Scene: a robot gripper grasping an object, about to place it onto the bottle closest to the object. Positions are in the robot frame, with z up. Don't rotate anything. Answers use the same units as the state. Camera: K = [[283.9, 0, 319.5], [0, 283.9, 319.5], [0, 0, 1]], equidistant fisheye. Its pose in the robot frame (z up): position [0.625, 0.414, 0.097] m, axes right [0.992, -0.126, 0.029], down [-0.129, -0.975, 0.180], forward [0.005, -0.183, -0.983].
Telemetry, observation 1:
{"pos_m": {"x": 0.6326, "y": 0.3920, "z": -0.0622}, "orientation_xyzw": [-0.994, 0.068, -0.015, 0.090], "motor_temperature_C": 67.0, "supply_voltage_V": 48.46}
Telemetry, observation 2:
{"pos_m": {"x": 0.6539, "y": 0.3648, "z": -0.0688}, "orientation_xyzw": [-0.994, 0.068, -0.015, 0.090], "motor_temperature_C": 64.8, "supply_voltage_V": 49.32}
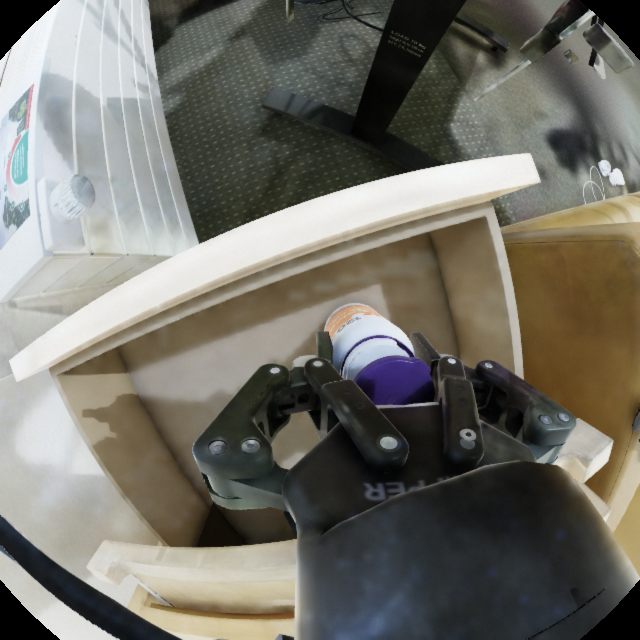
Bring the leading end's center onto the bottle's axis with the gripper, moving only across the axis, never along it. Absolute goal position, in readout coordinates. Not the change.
{"x": 0.6540, "y": 0.3653, "z": -0.0688}

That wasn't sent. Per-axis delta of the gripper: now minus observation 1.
{"x": 0.0213, "y": -0.0272, "z": -0.0066}
